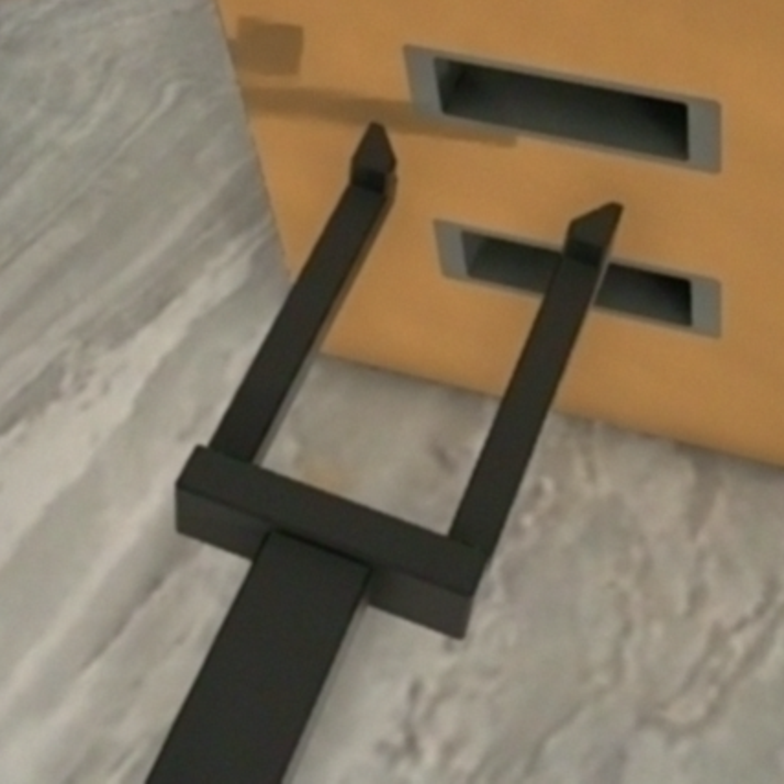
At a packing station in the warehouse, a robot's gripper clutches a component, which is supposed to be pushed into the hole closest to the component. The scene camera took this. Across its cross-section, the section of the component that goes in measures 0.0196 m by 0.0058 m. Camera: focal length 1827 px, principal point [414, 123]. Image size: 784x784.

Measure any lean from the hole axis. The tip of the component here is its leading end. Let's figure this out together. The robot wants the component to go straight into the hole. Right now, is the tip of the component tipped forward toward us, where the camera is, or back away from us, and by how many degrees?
Back away from us, 4 degrees.
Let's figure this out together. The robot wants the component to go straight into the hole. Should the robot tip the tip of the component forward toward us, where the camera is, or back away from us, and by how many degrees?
Forward toward us, 4 degrees.
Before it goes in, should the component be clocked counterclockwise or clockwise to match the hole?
counterclockwise
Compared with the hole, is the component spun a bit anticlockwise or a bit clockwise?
clockwise
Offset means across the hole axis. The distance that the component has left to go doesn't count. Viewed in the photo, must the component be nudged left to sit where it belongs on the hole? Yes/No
No
